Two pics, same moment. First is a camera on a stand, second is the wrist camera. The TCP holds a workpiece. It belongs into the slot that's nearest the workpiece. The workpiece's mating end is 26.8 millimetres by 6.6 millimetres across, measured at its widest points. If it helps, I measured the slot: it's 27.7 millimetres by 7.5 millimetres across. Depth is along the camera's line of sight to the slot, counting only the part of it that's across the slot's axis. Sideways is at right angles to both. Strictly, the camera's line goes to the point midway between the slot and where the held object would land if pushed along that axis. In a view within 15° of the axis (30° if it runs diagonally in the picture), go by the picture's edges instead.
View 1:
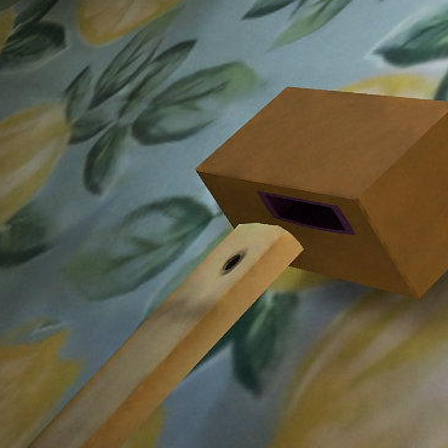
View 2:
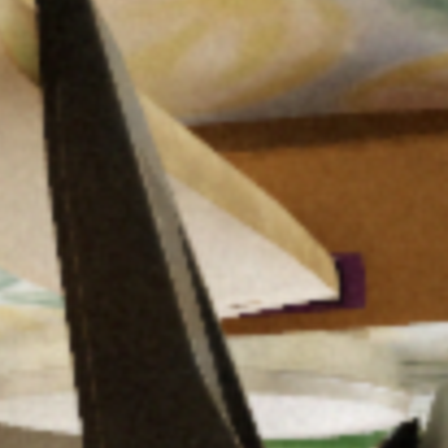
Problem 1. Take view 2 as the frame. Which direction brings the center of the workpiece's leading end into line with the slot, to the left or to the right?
Left
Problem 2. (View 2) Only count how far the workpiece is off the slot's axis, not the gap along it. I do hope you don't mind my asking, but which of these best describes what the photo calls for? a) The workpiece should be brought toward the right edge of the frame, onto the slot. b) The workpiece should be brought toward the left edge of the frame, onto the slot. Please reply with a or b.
b
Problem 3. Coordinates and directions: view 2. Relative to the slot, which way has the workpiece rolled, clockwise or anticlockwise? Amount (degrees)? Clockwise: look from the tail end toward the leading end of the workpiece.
Anticlockwise, 7.7°
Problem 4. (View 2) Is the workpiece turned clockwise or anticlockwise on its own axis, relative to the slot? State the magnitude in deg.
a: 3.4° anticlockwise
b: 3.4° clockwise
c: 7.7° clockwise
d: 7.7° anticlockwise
d
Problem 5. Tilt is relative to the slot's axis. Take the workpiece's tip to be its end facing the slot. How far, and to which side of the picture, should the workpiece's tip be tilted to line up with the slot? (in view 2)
2.0° to the right
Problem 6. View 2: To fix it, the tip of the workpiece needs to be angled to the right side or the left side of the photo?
It needs to be angled to the right side.
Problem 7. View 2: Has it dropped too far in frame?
Yes
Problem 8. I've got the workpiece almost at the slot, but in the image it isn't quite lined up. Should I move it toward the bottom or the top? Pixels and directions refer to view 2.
top
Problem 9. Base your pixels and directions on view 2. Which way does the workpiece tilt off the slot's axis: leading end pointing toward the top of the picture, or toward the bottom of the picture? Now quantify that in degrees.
Down, 5.0°
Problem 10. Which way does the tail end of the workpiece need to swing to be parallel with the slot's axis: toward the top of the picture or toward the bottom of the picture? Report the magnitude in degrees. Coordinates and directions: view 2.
Down, 5.0°
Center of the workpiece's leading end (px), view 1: [275, 231]
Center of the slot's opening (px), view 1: [305, 213]
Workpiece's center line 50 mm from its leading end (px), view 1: [124, 392]
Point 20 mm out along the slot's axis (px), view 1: [245, 270]
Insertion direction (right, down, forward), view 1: [0.67, -0.63, 0.41]
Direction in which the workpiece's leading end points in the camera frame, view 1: [0.65, -0.68, 0.34]
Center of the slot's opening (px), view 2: [257, 286]
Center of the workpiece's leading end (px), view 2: [257, 292]
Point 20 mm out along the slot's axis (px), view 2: [230, 287]
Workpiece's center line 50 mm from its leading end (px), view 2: [191, 261]
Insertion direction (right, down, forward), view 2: [0.31, 0.06, 0.95]
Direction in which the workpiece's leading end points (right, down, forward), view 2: [0.27, 0.15, 0.95]
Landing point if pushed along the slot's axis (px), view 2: [267, 291]
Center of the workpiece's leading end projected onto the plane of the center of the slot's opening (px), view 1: [299, 209]
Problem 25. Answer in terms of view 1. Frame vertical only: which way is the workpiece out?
Toward the top
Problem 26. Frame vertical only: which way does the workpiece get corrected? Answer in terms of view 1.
Toward the bottom
